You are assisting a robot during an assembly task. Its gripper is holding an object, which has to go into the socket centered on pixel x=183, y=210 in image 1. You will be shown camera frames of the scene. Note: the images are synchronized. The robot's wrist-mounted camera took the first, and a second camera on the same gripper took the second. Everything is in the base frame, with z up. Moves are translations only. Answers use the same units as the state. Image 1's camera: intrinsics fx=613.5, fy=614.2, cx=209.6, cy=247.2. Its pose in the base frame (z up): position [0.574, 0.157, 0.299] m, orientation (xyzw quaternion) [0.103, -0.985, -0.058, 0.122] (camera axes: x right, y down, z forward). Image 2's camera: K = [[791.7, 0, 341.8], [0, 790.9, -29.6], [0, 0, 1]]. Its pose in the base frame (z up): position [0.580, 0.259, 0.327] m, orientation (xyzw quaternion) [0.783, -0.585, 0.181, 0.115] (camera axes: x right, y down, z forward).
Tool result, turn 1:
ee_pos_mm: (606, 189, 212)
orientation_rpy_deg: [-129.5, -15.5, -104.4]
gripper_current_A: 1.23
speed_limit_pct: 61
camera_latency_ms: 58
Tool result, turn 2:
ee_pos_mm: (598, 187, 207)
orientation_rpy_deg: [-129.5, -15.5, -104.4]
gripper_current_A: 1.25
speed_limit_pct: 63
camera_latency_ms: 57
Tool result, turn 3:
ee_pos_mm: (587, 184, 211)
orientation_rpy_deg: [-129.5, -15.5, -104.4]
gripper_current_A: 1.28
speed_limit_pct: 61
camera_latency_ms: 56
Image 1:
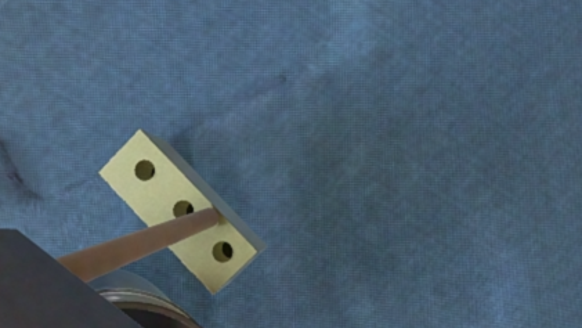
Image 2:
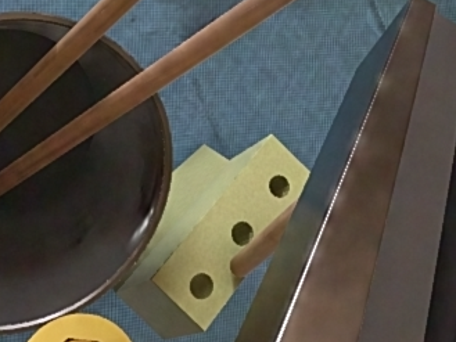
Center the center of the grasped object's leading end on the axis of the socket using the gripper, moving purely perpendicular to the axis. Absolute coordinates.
(596, 184, 207)

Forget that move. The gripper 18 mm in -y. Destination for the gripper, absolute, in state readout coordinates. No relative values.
(587, 166, 211)
